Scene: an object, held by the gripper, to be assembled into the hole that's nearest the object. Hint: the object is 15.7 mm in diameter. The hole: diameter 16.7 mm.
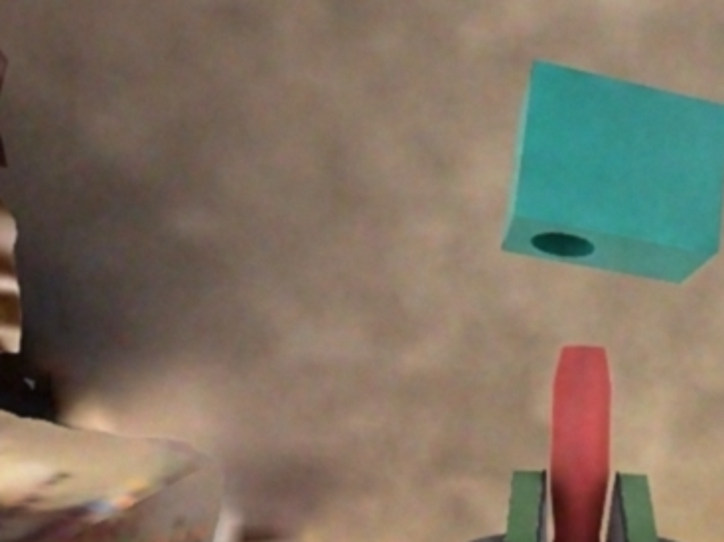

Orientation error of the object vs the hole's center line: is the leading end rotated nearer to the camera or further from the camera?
nearer

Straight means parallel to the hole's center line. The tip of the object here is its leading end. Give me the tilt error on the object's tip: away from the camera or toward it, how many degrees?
Toward the camera, 7°

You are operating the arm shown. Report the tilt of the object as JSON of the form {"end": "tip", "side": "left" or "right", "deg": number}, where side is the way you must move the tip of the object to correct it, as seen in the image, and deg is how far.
{"end": "tip", "side": "right", "deg": 5}

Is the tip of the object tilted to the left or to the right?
The tip is tilted to the left.

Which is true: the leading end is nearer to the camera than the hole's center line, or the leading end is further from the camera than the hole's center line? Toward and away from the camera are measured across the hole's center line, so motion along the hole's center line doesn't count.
further

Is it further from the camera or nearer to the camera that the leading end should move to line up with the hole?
nearer

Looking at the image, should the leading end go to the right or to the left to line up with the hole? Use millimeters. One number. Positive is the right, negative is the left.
-8.7

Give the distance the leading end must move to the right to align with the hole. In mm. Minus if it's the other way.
-8.7
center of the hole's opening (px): [562, 245]
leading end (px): [583, 348]
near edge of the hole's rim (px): [563, 233]
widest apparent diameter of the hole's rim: 64 px
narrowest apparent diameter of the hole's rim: 23 px
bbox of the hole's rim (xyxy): [530, 232, 594, 257]
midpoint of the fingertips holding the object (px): [577, 511]
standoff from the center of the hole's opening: 25.0 mm
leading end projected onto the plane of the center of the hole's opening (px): [594, 257]
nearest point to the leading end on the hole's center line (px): [551, 338]
